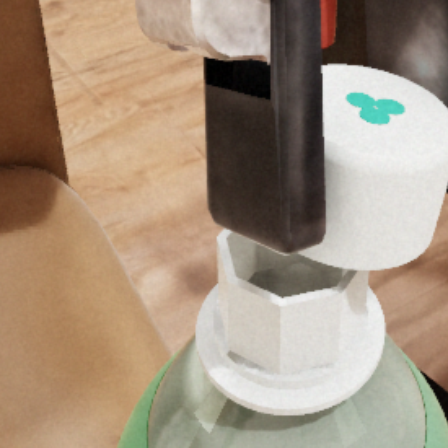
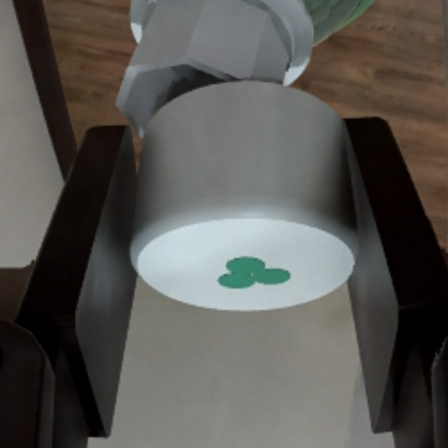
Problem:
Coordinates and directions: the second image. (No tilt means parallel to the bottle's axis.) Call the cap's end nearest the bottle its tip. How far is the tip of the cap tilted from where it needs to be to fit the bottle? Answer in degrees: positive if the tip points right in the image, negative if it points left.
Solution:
-12°
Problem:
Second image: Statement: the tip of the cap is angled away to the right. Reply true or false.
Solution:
false
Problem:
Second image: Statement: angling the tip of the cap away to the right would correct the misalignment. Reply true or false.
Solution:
true
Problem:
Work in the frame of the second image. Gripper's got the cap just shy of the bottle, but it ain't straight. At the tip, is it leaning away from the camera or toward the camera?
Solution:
Away
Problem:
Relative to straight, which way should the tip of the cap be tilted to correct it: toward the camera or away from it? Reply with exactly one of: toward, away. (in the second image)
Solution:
toward
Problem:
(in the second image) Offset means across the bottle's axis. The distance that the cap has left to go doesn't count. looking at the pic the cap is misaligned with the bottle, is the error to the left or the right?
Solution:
to the right
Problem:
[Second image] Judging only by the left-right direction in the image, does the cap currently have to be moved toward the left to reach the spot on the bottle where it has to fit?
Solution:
Yes
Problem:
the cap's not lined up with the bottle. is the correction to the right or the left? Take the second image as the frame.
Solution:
to the left
